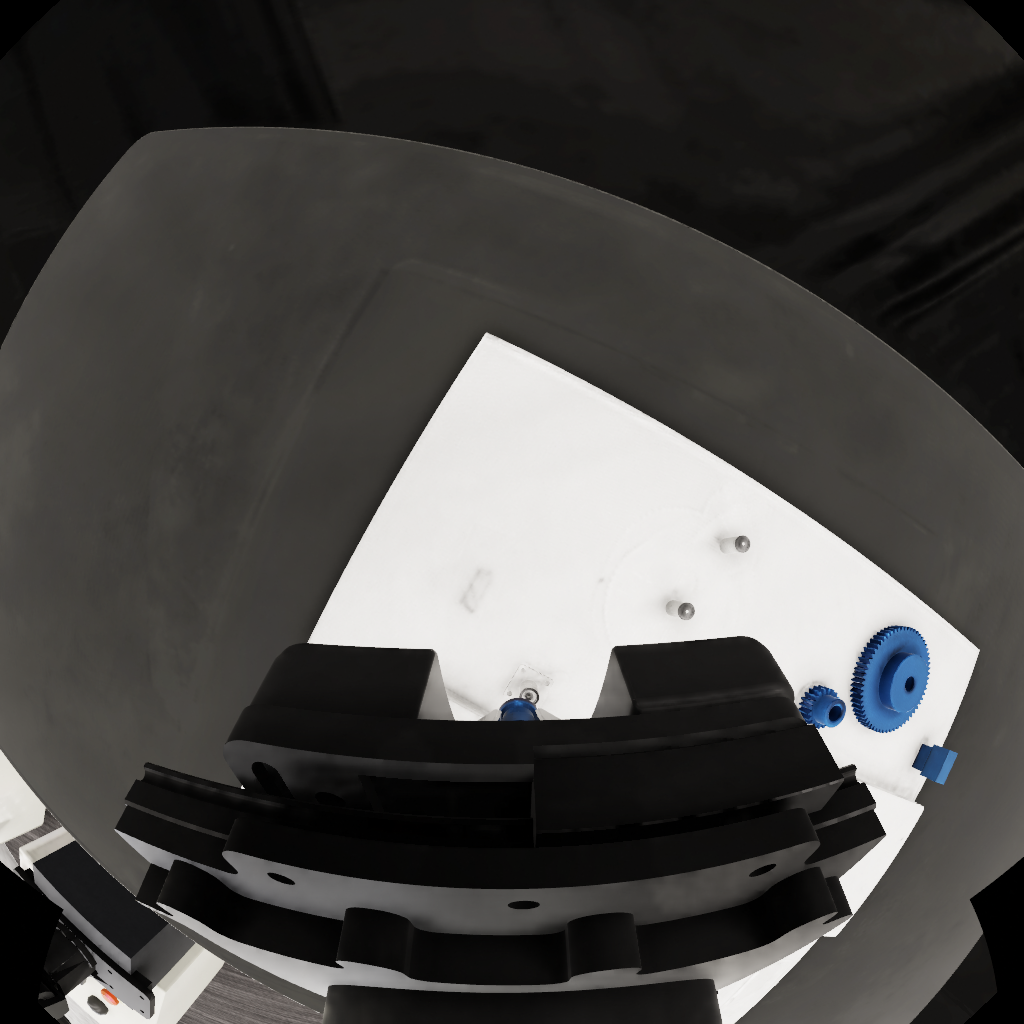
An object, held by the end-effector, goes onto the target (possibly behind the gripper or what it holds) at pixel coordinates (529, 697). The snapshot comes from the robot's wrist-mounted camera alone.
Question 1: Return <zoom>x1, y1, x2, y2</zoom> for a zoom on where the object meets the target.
<zoom>470, 640, 570, 740</zoom>
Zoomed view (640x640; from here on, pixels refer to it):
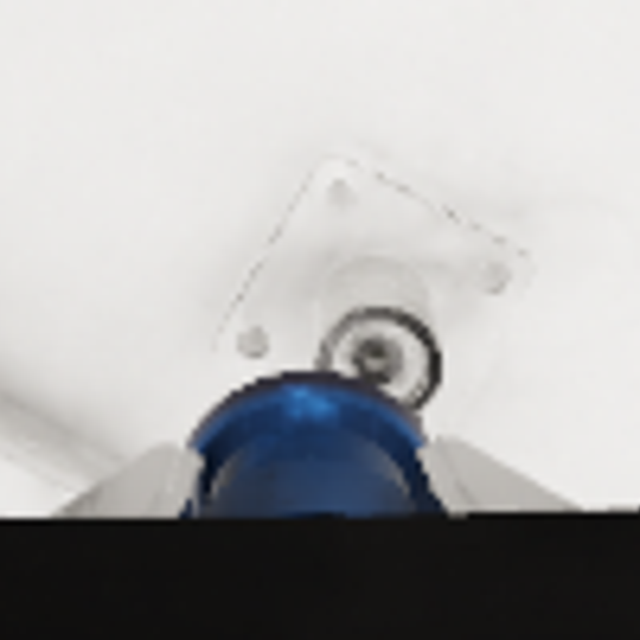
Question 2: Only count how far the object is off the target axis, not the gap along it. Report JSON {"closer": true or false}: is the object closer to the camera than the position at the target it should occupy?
{"closer": true}
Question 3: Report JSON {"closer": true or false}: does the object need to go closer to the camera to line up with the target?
{"closer": false}
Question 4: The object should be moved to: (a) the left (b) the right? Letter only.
b
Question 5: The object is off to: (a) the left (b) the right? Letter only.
a
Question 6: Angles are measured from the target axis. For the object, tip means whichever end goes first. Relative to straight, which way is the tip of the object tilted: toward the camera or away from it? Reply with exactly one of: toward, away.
toward
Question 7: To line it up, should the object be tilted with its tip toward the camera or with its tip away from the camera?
Tilt it 14° with its tip away from the camera.
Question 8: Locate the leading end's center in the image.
[308, 472]
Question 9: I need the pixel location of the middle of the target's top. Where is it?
[379, 369]
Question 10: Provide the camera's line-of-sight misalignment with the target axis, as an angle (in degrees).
16
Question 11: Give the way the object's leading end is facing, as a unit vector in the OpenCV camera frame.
[0.00, -0.13, 0.99]
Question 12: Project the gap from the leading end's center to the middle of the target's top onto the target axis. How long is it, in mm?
28.9 mm
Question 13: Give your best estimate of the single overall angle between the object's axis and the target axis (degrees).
14
